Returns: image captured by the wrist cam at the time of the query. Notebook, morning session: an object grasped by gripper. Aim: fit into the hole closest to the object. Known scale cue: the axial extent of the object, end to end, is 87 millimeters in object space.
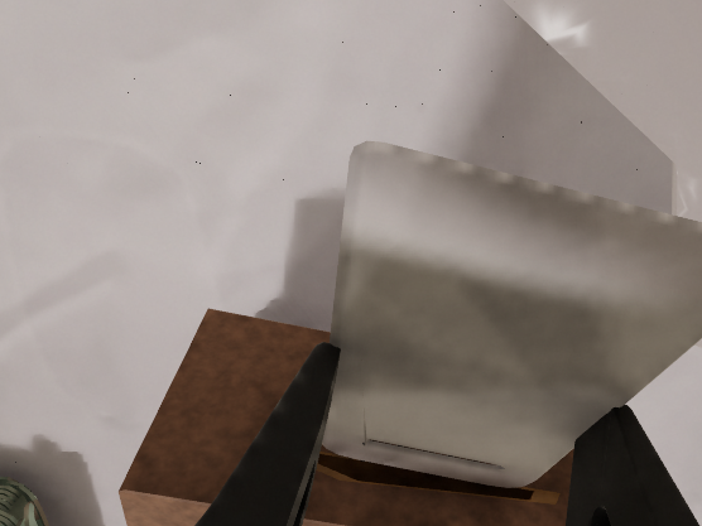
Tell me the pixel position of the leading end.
[422, 472]
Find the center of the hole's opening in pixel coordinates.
[426, 482]
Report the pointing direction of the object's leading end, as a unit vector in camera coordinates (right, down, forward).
[-0.21, 0.49, 0.84]
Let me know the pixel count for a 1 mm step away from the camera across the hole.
4.1
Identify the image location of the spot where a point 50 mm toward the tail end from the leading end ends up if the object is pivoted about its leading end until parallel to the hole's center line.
[484, 296]
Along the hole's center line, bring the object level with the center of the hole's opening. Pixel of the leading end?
[419, 479]
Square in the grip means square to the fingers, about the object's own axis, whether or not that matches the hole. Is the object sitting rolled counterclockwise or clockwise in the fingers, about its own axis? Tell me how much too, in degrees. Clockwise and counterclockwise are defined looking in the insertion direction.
clockwise, 1°
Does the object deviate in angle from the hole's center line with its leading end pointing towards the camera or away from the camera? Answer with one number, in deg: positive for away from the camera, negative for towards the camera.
15
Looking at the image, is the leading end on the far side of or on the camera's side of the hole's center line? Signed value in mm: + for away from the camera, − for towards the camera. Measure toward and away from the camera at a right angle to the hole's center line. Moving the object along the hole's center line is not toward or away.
0.2
